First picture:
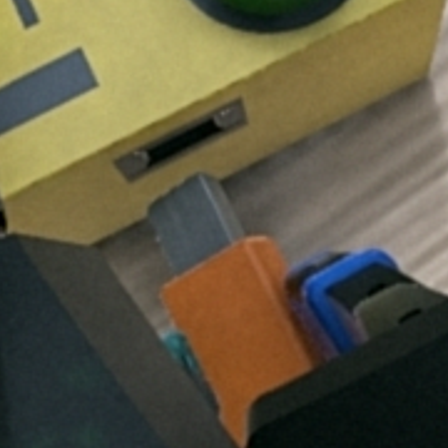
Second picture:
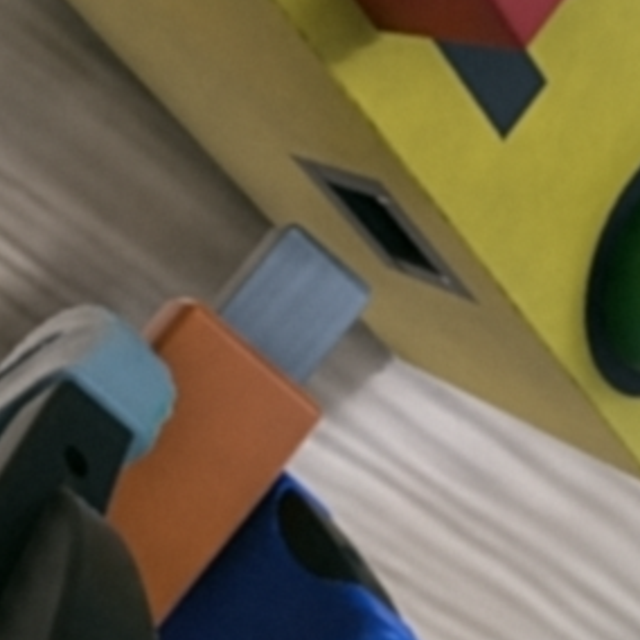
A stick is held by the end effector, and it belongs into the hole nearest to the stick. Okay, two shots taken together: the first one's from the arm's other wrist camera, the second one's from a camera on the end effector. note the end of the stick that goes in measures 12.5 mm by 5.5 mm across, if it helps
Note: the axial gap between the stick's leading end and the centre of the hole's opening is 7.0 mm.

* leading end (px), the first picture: (177, 188)
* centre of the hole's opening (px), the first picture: (182, 141)
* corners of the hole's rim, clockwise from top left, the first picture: (140, 154), (218, 115), (223, 129), (148, 167)
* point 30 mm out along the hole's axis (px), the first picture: (261, 297)
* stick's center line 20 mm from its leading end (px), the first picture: (228, 293)
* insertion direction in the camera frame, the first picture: [-0.43, -0.83, 0.36]
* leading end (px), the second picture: (328, 254)
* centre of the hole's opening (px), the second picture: (383, 228)
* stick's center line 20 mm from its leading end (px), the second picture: (217, 390)
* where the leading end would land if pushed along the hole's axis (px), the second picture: (365, 206)
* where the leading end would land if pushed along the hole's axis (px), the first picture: (160, 153)
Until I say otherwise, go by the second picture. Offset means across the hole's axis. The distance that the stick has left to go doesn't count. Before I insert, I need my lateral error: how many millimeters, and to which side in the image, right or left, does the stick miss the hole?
3.1 mm, left
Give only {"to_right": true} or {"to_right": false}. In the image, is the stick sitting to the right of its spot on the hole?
{"to_right": false}
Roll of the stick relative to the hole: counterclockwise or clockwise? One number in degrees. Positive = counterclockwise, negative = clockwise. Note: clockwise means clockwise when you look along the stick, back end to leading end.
27
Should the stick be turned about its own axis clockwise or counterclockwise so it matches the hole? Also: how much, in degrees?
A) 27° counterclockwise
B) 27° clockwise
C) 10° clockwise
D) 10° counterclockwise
B
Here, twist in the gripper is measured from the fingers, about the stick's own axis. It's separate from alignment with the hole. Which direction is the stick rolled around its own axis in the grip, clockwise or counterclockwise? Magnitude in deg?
14° counterclockwise
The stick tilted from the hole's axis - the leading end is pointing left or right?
right
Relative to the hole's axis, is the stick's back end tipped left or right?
left
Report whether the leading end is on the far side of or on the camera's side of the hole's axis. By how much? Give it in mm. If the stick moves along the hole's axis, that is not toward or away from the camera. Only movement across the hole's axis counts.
2.9 mm to the camera's side
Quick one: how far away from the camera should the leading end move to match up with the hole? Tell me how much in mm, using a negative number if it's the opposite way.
2.9
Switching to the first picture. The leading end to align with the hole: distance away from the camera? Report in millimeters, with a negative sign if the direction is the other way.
-0.1
